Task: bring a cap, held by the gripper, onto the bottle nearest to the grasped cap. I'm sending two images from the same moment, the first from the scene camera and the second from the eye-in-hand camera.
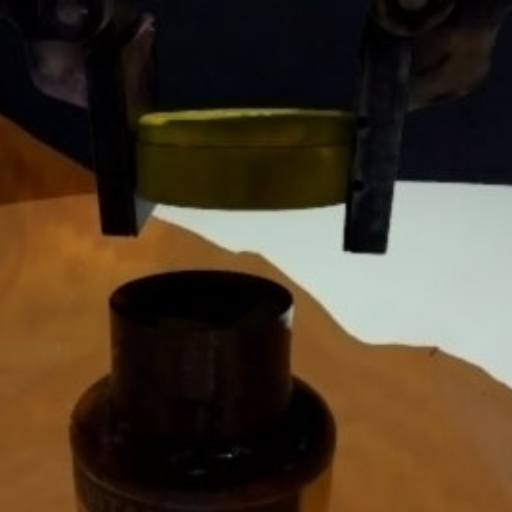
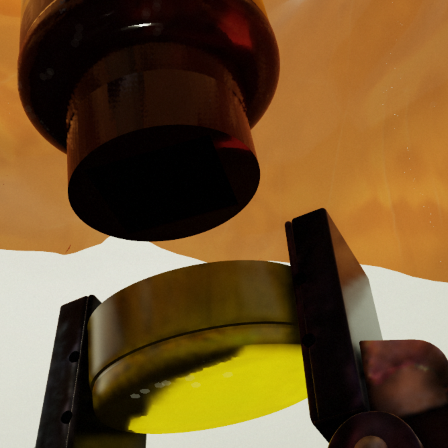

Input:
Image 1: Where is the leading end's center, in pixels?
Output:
[243, 194]
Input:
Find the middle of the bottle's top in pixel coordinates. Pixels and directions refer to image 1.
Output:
[199, 297]
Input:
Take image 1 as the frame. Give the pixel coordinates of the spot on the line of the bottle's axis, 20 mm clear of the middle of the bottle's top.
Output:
[200, 186]
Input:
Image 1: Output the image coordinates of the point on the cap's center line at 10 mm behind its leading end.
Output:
[246, 140]
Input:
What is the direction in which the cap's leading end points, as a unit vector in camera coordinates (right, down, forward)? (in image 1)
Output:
[0.02, 0.95, 0.31]
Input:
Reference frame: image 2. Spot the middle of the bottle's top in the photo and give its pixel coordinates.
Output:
[165, 189]
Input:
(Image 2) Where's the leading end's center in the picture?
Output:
[202, 313]
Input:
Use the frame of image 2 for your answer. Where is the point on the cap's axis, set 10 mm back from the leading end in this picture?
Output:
[212, 370]
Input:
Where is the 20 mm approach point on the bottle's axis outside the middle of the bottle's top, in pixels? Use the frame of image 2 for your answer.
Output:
[178, 295]
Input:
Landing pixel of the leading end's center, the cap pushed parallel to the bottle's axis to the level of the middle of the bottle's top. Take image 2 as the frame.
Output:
[191, 240]
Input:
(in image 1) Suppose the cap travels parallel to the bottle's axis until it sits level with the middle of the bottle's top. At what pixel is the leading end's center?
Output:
[241, 269]
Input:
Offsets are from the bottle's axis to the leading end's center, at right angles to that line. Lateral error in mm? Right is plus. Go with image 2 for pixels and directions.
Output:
3.4 mm
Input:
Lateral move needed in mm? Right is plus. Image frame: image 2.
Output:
-3.4 mm
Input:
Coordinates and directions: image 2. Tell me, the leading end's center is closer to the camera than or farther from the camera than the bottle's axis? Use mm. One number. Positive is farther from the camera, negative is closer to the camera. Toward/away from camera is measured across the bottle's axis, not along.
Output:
17.3
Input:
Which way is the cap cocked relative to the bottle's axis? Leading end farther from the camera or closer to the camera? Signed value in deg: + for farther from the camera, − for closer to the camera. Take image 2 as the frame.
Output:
-5
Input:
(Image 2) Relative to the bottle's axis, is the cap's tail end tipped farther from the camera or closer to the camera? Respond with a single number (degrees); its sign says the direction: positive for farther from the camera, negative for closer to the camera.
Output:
5
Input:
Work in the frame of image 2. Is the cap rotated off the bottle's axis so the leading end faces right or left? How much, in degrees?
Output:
2° left
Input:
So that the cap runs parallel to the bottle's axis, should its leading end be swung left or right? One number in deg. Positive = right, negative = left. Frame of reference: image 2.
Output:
2
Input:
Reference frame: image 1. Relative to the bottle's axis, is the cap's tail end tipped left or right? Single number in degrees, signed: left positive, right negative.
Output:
-1
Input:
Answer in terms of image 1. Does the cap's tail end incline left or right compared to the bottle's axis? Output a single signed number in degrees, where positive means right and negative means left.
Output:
1
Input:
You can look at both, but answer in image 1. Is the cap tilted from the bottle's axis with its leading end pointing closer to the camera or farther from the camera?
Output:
closer
